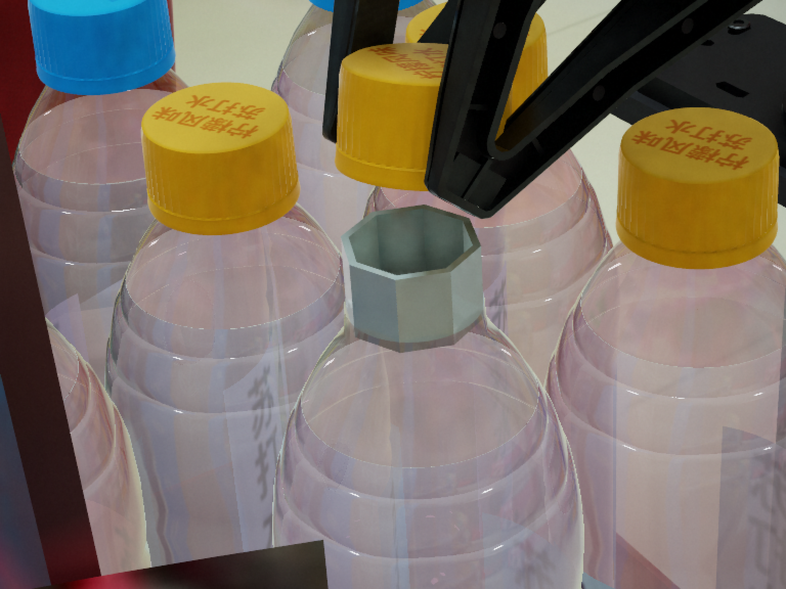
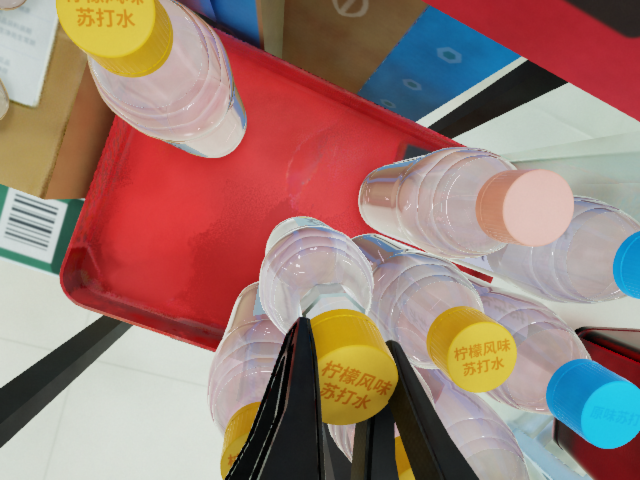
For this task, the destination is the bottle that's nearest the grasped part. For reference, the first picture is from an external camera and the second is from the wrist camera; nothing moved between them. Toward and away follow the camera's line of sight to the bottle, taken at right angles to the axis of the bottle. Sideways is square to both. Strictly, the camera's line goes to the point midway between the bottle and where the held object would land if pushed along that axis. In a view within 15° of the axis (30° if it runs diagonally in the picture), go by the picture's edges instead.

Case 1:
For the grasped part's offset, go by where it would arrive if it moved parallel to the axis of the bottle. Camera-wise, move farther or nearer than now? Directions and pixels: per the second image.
Nearer
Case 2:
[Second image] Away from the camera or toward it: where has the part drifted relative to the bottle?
Away from it
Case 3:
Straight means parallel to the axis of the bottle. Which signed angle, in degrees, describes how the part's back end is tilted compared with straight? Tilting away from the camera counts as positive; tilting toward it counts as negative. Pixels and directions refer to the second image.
+14°
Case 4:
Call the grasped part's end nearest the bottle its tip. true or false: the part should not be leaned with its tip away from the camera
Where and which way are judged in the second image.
false
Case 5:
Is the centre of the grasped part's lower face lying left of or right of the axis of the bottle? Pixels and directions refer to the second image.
left
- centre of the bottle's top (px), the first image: (410, 240)
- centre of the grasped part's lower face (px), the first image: (422, 165)
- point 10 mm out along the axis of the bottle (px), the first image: (407, 193)
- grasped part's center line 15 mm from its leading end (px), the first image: (425, 83)
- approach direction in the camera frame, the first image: [0.06, 0.83, 0.55]
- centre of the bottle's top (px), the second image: (334, 324)
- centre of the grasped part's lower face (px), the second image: (337, 348)
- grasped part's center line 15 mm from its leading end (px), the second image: (348, 379)
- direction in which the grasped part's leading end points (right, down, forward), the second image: [-0.18, -0.35, 0.92]
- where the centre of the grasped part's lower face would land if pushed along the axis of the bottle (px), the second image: (330, 333)
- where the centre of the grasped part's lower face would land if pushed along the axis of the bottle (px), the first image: (426, 234)
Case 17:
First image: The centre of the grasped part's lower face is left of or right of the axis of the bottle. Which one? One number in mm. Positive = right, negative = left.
3.0
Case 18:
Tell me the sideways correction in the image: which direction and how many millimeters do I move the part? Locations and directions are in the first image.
Left, 3.0 mm
